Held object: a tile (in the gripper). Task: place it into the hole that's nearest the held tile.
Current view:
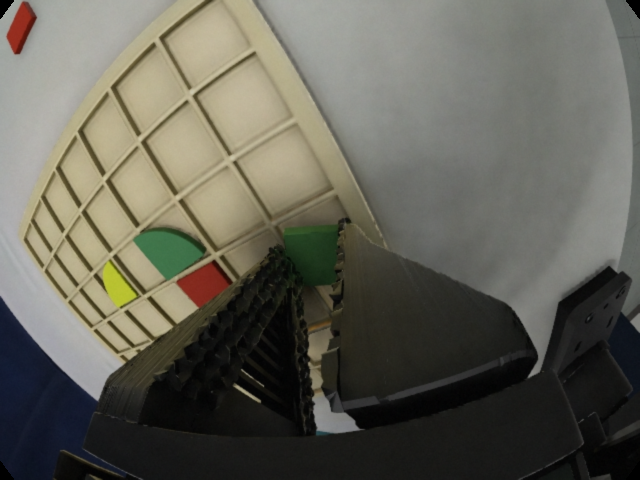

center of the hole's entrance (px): (321, 239)
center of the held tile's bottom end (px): (321, 253)
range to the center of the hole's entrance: 10.5 cm
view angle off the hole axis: 28.4°
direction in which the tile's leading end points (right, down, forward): [0.00, -0.56, 0.83]
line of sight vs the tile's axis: 36.8°
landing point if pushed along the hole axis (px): (321, 248)
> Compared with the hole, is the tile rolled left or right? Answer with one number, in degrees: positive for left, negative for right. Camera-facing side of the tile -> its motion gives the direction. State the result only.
-23.9
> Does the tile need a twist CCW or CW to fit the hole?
It needs a 23.9° twist CCW.
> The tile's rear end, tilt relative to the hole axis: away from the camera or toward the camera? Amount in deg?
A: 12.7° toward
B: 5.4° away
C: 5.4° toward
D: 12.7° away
B
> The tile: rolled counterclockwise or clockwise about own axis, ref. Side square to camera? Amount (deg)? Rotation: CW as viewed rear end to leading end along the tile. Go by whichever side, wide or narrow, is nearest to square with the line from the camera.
counterclockwise, 3.6°
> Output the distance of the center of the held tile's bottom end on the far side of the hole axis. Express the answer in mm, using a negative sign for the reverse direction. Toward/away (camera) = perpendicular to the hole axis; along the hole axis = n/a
4
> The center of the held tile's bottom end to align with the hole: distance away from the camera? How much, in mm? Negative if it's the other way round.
-4
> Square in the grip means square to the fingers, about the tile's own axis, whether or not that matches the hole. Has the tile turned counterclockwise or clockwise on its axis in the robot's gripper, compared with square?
clockwise
